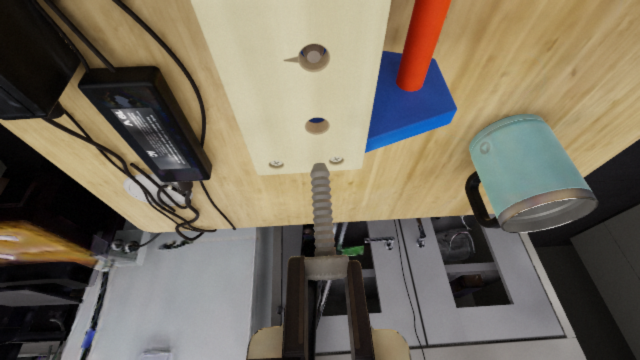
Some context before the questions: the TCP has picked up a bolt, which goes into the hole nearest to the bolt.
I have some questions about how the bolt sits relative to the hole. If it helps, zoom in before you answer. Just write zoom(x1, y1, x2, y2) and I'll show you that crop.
zoom(200, 70, 400, 270)
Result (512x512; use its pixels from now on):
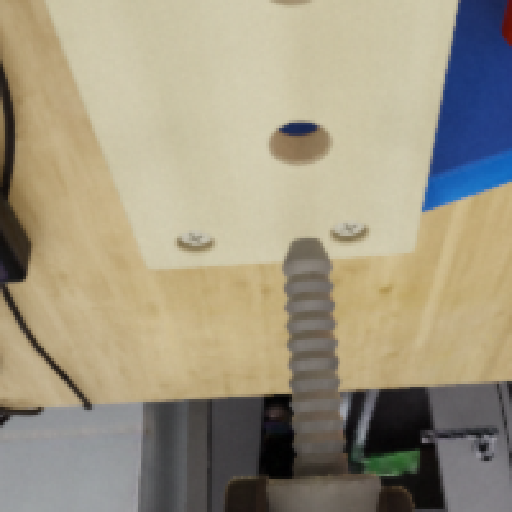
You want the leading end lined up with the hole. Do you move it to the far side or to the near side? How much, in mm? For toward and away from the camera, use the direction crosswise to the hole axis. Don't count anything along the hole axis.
4.5 mm to the far side
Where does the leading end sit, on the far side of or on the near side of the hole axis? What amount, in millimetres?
4.5 mm to the near side
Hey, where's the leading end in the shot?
[305, 242]
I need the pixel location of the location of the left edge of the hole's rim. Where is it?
[270, 146]
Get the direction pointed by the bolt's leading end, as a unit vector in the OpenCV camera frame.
[-0.06, -0.96, 0.26]
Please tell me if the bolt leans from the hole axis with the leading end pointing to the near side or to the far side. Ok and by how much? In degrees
17° to the near side
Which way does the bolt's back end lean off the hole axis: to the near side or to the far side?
far side
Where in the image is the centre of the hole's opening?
[300, 144]
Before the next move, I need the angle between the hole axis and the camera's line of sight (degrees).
47
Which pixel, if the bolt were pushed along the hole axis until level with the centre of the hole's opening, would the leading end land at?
[297, 129]
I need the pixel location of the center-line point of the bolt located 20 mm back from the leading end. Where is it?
[312, 351]
